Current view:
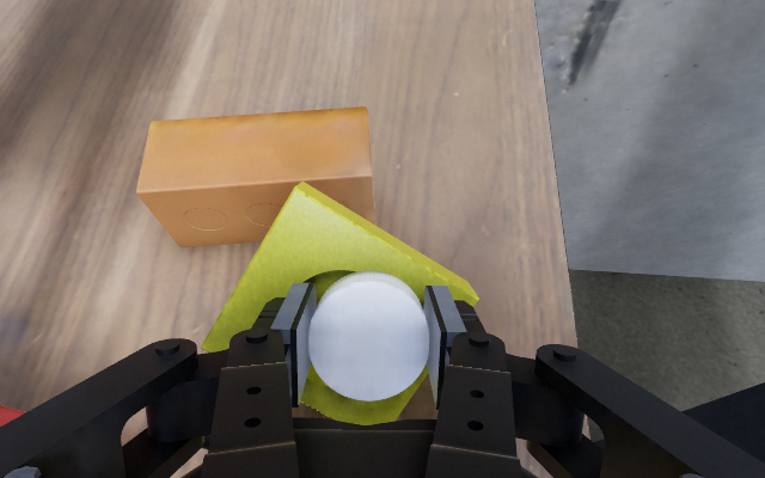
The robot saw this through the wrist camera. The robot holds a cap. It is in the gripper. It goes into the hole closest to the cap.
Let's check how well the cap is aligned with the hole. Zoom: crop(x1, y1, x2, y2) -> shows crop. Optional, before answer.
crop(170, 138, 510, 478)
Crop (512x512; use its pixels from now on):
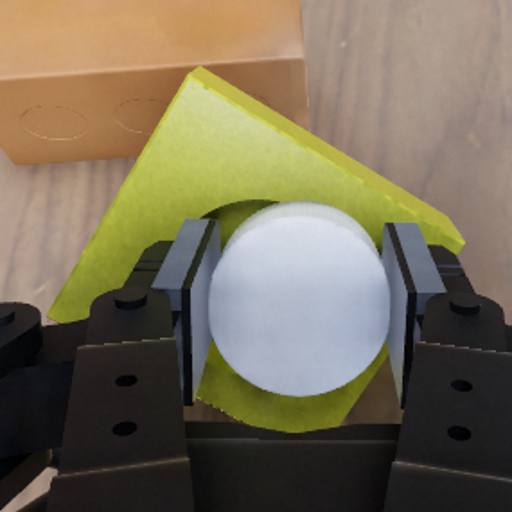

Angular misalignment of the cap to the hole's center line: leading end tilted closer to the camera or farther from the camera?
farther

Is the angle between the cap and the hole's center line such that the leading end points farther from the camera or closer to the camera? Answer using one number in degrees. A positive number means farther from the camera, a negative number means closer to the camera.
+6

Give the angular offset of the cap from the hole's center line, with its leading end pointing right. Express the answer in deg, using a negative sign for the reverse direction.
+1

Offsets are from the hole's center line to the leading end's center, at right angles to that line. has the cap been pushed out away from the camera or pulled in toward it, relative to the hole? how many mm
pulled in toward the camera, 4.2 mm

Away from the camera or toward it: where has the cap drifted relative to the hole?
Toward it
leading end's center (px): (300, 281)
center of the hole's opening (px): (258, 290)
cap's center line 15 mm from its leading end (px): (299, 302)
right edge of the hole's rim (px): (352, 295)
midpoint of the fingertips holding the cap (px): (300, 274)
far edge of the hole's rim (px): (253, 376)
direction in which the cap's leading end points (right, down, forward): [-0.02, -0.11, 0.99]
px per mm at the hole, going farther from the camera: 4.1
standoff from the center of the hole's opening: 4.0 mm
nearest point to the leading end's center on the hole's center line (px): (257, 297)
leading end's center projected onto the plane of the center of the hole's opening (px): (300, 275)
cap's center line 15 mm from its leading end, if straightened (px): (300, 310)
